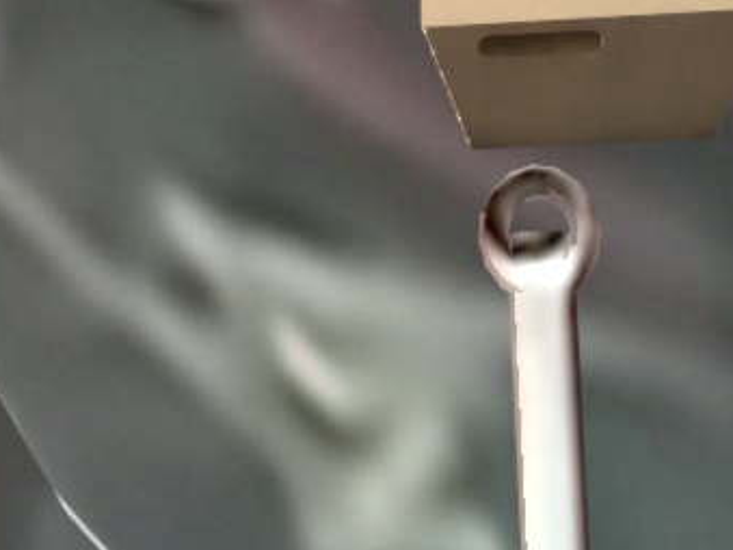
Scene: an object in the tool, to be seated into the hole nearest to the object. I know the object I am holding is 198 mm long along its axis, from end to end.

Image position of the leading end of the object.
(535, 164)

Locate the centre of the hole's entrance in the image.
(540, 44)

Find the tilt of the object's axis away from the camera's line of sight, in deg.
74.0°

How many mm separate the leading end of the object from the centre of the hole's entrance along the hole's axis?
26 mm

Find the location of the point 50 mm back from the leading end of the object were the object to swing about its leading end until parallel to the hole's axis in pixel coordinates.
(540, 397)

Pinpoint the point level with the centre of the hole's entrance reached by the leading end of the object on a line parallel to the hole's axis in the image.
(532, 54)

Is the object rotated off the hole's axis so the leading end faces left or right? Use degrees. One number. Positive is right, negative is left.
-1.2

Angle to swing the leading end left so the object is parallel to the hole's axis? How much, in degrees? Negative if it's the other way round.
-1.2

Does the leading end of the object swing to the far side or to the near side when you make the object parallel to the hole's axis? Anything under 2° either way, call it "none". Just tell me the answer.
far side

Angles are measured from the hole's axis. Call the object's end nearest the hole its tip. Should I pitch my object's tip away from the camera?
Yes.

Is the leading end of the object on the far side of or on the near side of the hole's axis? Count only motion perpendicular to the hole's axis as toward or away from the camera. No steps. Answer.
far side

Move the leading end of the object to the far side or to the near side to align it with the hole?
near side

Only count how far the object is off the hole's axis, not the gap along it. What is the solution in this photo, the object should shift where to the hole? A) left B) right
B
